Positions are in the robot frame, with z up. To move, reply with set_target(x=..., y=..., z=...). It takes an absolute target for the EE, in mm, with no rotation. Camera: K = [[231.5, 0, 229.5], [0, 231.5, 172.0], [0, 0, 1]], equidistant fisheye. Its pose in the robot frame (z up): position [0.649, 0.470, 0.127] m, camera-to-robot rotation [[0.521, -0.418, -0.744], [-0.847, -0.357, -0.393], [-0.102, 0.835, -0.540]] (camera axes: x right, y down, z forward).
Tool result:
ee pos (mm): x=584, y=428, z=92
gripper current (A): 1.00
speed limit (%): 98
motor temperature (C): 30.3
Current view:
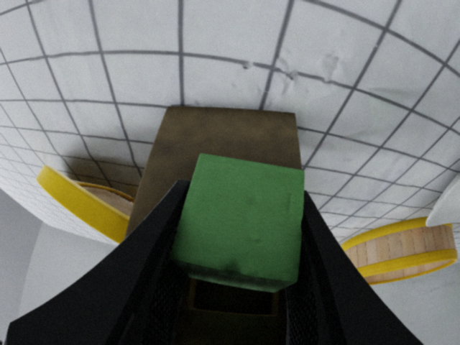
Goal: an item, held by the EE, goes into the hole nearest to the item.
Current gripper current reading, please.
1.00 A

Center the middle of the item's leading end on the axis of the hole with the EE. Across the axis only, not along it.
set_target(x=584, y=428, z=102)
